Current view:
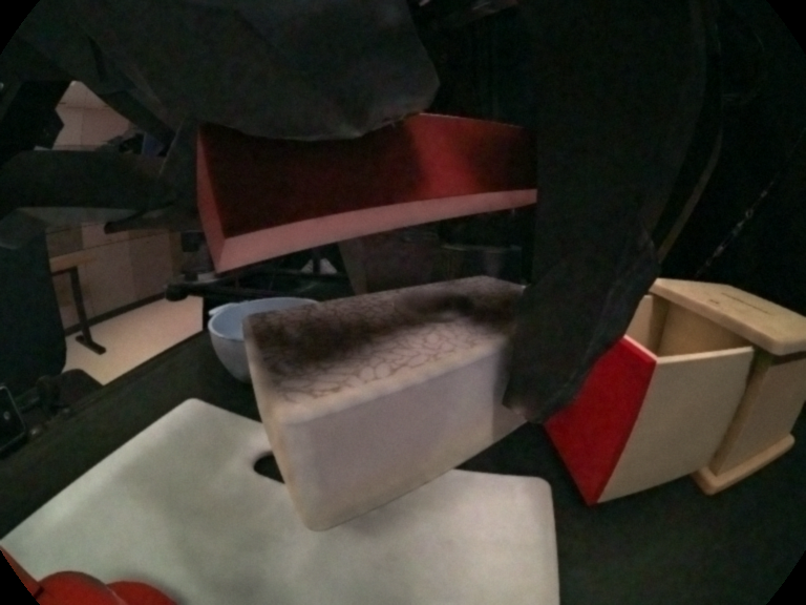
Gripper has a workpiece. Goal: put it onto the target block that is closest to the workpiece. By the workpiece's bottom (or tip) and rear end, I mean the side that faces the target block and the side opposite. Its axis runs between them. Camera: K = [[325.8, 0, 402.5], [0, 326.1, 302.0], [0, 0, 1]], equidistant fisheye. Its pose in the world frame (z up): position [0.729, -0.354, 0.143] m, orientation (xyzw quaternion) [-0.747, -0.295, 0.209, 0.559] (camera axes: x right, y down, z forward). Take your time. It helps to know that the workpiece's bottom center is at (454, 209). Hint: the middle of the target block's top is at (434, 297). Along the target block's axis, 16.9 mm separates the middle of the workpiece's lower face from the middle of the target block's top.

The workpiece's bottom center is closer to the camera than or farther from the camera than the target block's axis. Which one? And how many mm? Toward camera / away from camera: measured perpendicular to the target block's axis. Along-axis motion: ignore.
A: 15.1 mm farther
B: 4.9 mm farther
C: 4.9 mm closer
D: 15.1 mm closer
C

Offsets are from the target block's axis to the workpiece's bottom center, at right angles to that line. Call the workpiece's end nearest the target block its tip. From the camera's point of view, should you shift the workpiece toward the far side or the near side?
The far side

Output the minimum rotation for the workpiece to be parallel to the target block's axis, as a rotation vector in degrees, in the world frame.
[-5, 17, 0]

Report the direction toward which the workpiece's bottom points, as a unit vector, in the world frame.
[0.30, 0.08, -0.95]

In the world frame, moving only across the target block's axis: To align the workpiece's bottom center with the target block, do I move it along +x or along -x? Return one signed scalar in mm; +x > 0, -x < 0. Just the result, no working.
-5.2

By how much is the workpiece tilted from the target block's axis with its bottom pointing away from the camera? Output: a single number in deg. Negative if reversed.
-6

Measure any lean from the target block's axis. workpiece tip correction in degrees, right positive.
-17
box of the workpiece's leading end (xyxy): [217, 186, 600, 273]
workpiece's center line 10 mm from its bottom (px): (438, 155)
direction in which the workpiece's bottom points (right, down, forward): [0.26, 0.96, 0.14]
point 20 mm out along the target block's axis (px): (438, 192)
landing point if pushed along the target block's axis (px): (449, 305)
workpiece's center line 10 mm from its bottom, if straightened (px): (455, 151)
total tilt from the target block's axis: 18°
